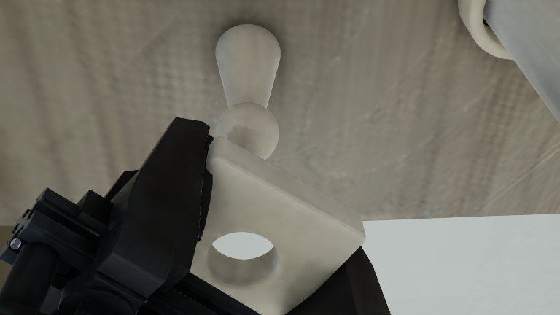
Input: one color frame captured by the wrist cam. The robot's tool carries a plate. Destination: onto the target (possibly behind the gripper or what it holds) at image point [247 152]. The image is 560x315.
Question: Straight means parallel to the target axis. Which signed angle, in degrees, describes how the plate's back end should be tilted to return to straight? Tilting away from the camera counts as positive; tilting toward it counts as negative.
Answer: +5°
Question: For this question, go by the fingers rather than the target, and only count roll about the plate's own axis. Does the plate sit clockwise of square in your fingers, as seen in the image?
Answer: No
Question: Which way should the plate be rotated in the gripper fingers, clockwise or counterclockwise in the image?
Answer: Clockwise
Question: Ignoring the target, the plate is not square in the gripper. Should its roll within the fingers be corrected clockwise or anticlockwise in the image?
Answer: Clockwise
